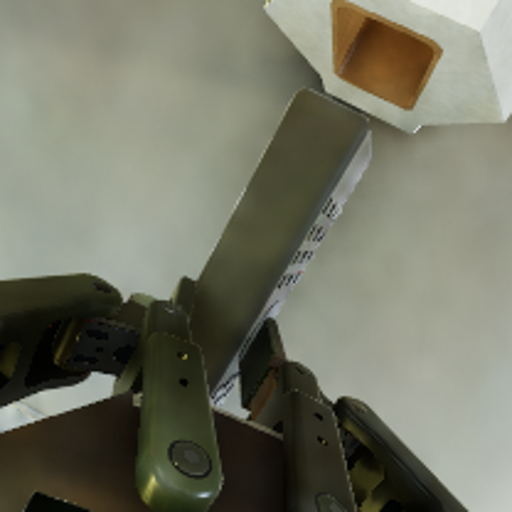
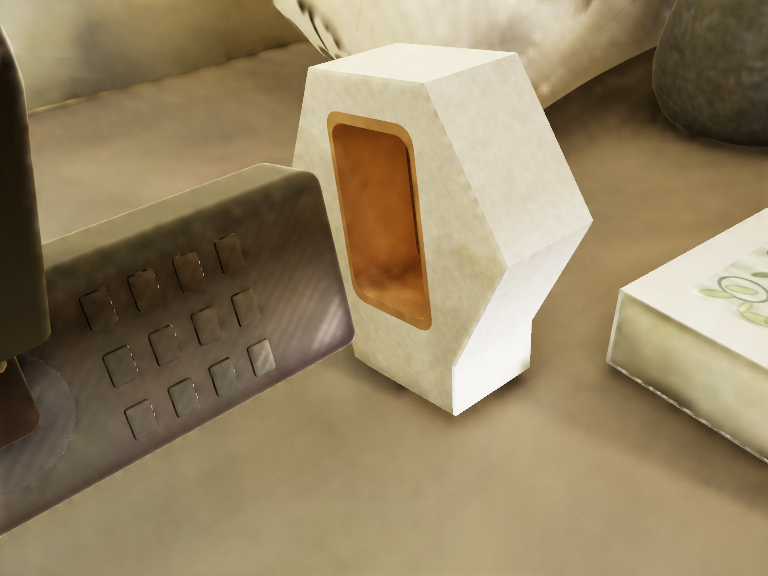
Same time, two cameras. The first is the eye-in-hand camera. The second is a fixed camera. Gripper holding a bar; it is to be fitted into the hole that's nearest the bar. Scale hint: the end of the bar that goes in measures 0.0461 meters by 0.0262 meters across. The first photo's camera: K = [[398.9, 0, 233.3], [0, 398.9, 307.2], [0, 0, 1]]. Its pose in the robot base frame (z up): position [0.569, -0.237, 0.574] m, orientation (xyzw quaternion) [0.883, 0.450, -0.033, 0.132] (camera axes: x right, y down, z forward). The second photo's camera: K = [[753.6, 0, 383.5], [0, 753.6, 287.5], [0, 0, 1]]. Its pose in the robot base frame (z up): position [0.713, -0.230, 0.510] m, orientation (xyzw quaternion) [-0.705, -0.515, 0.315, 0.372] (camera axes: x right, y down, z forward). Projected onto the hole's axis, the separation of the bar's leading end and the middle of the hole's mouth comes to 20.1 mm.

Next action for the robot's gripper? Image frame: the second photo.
Turn the bar 5° clockwise, as seen from its tail end. Then guide it straight in.
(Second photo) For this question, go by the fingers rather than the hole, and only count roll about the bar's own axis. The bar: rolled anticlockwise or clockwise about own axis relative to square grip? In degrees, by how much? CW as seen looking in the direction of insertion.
Anticlockwise, 25°
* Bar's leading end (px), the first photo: [342, 121]
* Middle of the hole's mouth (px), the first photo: [377, 64]
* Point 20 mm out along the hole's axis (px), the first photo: [345, 122]
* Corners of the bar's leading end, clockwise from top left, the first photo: [301, 81], [372, 116], [374, 151], [321, 124]
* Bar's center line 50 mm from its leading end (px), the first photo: [270, 246]
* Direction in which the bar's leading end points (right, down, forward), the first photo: [0.47, -0.83, -0.29]
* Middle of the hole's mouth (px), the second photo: [379, 222]
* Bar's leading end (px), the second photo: [315, 250]
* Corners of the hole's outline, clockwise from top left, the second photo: [329, 120], [407, 137], [427, 324], [356, 290]
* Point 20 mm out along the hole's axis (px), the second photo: [317, 249]
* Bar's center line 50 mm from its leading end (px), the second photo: [128, 335]
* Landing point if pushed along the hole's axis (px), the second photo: [376, 223]
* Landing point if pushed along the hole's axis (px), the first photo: [374, 63]
